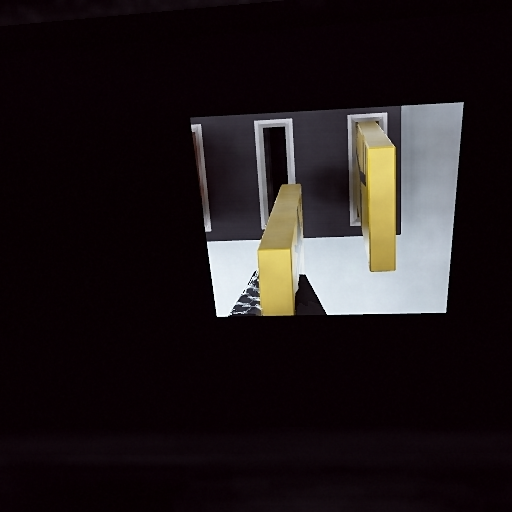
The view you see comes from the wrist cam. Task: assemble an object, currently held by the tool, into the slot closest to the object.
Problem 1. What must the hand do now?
Swing the object's back end 3 degrees toward the bottom of the picture, pivoting on its leading end. Move the object 7.6 mm left and 16.8 mm toward the top of the picture. Then push it straight in.
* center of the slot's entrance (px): (276, 175)
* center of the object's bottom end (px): (293, 231)
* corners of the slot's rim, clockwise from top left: (258, 125), (287, 123), (293, 223), (266, 224)
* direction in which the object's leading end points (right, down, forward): [0.09, -0.26, 0.96]
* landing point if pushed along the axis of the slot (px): (295, 219)
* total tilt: 3 degrees
